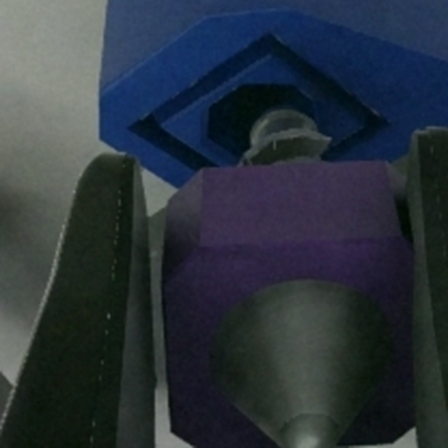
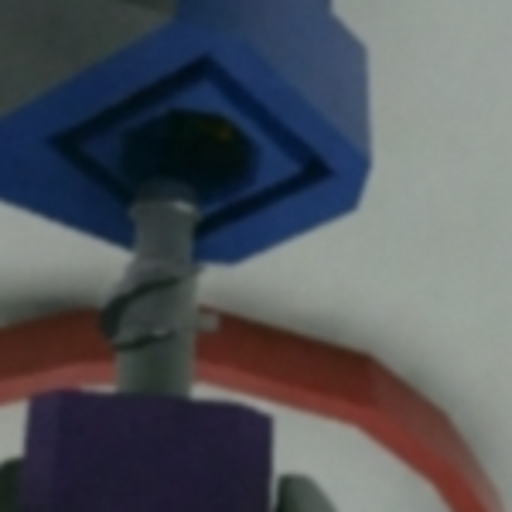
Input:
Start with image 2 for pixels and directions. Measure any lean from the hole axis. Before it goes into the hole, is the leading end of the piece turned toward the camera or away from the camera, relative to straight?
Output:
toward

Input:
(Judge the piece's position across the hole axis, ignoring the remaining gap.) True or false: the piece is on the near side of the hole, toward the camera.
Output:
False

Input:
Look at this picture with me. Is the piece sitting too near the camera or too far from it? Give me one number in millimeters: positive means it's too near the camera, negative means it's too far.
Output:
-2.5 mm

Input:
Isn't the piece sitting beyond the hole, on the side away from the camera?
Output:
Yes

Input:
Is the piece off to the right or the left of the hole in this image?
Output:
The left
